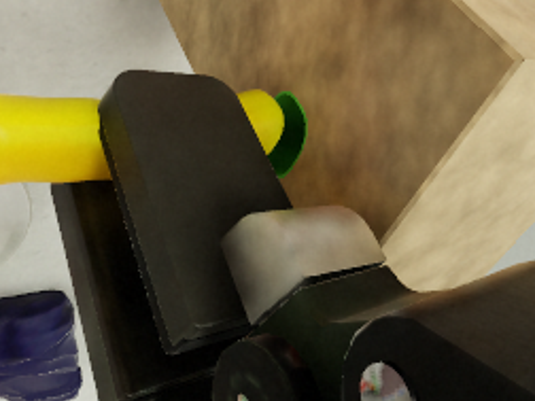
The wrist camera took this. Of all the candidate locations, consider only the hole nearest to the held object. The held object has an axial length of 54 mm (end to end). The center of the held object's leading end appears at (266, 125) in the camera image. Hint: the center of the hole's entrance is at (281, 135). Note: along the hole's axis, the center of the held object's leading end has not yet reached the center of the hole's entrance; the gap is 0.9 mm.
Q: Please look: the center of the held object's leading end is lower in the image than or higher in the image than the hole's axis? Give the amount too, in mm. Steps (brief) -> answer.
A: Leading end at (266, 125), hole at (281, 135)
Gap along the axis ≈ 0.9 mm
Pushed straight in, it lands at (270, 125)
Its miss has a component of 9.6 px toward the top of the picture
Scale that way ≈ 5.48 px/mm
Offset = 9.6 / 5.48 = 1.8 mm
Answer: 1.8 mm higher

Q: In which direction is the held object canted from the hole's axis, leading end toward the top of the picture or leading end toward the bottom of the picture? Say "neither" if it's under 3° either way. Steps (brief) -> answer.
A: Leading end at (266, 125)
30 mm back along its center line: (125, 134)
If it were straight, that would be at (108, 125)
The difference has a component of 8.8 px toward the bottom of the picture
At about 6.52 px/mm, that's 8.8 / 6.52 = 1.3 mm
Its tail end leans asin(1.3 / 30) = 2° that way, so its leading end points toward the top of the picture
Answer: neither

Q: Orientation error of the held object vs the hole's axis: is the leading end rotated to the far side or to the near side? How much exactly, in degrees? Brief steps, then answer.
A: If it were straight, the held object would be seen about 57° from end-on
It's seen about 46° from end-on
Its tail end leans 57 - 46 = 11° to the near side, so its leading end points to the far side
Answer: 11° to the far side

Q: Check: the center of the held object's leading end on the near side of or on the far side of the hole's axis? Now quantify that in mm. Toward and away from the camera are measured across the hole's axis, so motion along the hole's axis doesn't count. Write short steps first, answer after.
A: Leading end at (266, 125), hole at (281, 135)
Gap along the axis ≈ 0.9 mm
Pushed straight in, it lands at (270, 125)
Its miss has a component of 10.8 px to the far side
Scale that way ≈ 3.05 px/mm
Offset = 10.8 / 3.05 = 3.5 mm
Answer: 3.5 mm to the far side
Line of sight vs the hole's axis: 55°
